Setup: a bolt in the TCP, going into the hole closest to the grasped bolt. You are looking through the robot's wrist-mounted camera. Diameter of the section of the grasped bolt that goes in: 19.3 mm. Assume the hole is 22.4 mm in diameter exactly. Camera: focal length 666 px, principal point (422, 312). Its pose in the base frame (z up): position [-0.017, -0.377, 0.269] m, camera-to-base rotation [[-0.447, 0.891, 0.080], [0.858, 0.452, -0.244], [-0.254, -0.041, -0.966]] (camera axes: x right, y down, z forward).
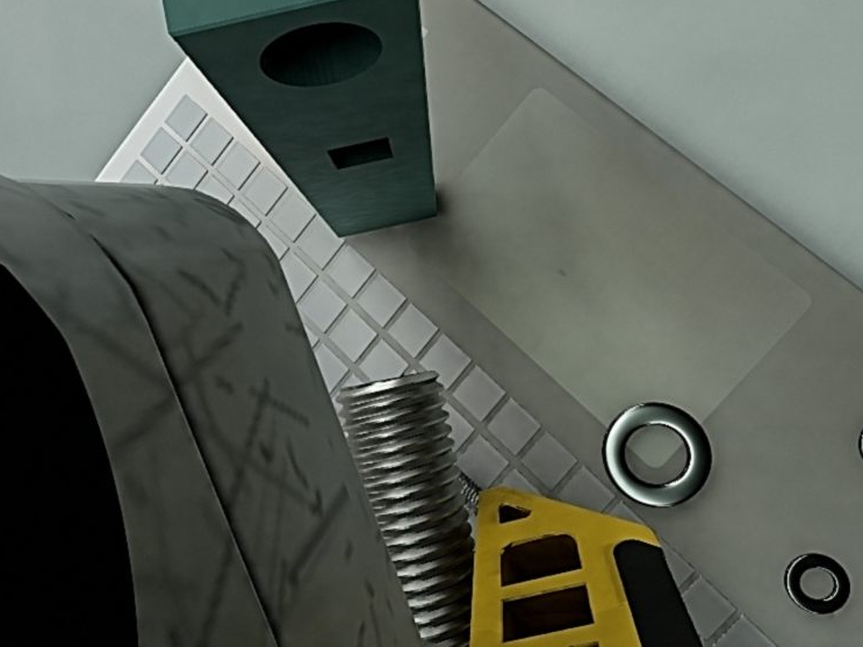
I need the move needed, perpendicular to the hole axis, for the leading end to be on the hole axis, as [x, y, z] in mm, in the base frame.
[-0.7, 0.8, 2.6]
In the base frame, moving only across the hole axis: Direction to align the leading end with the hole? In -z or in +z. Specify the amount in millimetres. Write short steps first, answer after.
Move right ≈ 0.2 mm, along [-0.61, 0.73, -0.31]
Move away from the camera ≈ -2.8 mm, along [0.20, -0.24, -0.95]
z: 0.2 × -0.31 + -2.8 × -0.95 = 2.6 mm
Answer: +z, 2.6 mm
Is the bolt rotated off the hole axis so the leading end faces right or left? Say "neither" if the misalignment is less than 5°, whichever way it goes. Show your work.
Leading end at (386, 379)
30 mm back along its center line: (419, 549)
If it were straight, that would be at (421, 549)
The difference has a component of 2.3 px left
At about 5.78 px/mm, that's 2.3 / 5.78 = 0.4 mm
Its tail end leans asin(0.4 / 30) = 1° that way, so its leading end points right
Answer: neither
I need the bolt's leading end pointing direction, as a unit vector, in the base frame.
[-0.78, -0.63, 0.01]
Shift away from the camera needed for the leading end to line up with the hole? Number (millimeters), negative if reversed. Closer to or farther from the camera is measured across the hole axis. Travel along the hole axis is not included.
-2.8
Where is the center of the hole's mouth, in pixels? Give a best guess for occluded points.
(321, 57)
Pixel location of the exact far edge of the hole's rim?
(327, 84)
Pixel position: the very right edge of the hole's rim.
(382, 46)
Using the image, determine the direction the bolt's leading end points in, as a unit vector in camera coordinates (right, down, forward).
[-0.19, -0.98, 0.08]
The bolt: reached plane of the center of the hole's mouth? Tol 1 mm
No
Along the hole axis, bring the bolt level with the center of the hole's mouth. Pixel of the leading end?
(322, 64)
